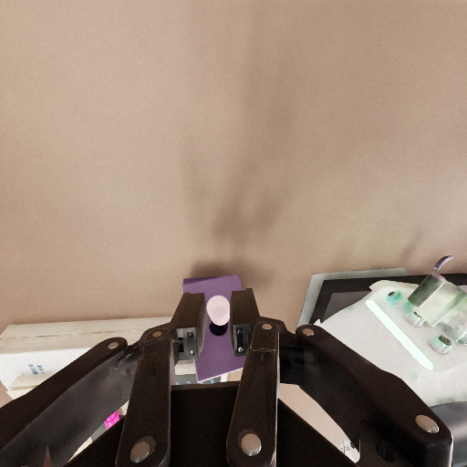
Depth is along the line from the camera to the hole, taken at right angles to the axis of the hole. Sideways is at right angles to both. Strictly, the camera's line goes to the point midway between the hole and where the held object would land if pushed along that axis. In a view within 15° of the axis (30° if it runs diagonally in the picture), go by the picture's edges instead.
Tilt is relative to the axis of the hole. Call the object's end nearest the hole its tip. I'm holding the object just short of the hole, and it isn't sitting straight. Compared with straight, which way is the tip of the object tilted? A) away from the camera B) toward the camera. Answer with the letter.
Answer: A

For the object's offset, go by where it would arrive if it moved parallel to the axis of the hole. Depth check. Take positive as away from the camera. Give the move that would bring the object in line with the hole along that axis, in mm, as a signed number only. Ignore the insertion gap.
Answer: -2.5

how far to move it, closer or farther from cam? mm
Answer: closer, 2.5 mm

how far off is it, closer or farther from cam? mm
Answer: farther, 2.5 mm

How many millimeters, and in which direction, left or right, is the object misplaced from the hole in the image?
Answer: 2.1 mm, left

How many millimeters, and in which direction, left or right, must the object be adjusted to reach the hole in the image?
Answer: 2.1 mm, right

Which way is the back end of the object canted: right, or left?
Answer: It's canted left.

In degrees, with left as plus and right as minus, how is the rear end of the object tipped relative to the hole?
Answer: +6°

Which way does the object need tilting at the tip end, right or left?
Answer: Left
